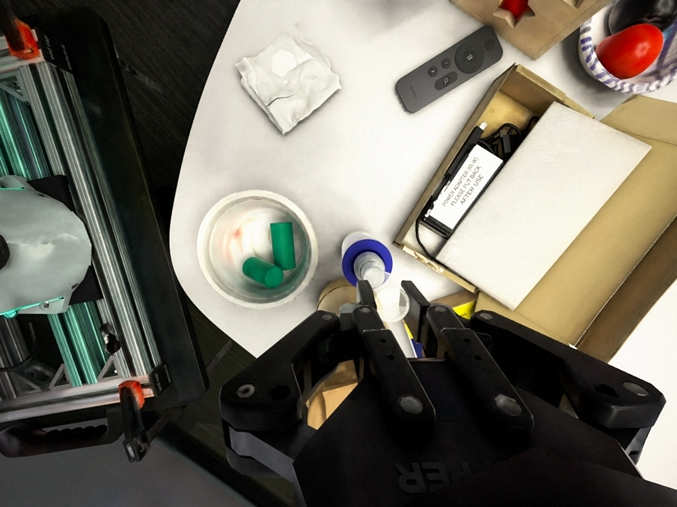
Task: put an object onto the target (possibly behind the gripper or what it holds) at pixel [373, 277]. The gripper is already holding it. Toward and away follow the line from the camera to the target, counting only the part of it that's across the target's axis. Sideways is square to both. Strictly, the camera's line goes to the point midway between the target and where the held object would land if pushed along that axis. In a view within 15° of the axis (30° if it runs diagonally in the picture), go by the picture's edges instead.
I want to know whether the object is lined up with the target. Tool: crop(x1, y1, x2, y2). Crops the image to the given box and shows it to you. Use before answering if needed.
crop(340, 240, 440, 340)
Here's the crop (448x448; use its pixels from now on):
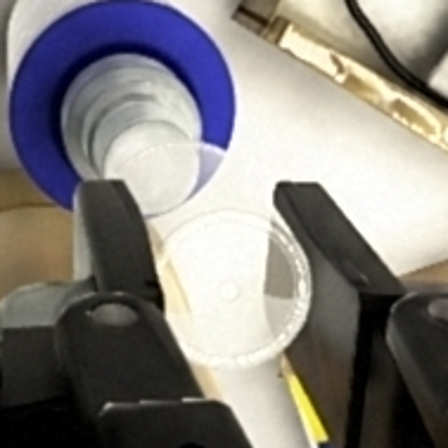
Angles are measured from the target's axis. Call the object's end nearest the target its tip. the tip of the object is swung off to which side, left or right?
left
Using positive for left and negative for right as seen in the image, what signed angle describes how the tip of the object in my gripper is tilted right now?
3°
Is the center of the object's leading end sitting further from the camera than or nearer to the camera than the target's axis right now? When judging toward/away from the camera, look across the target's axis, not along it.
further
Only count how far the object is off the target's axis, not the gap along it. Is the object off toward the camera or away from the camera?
away from the camera
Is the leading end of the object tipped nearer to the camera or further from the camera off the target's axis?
further
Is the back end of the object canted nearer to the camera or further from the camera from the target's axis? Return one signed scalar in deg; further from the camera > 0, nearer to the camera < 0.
-2
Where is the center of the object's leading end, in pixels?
(181, 228)
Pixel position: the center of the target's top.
(150, 167)
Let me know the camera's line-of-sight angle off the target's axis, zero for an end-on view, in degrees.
15 degrees
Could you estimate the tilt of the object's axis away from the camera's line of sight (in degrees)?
17 degrees
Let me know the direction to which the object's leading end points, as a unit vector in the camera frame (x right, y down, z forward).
[-0.02, -0.10, 0.99]
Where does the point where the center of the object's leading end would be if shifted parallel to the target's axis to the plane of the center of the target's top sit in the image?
(156, 177)
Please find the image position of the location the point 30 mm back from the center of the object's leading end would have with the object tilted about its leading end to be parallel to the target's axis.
(215, 296)
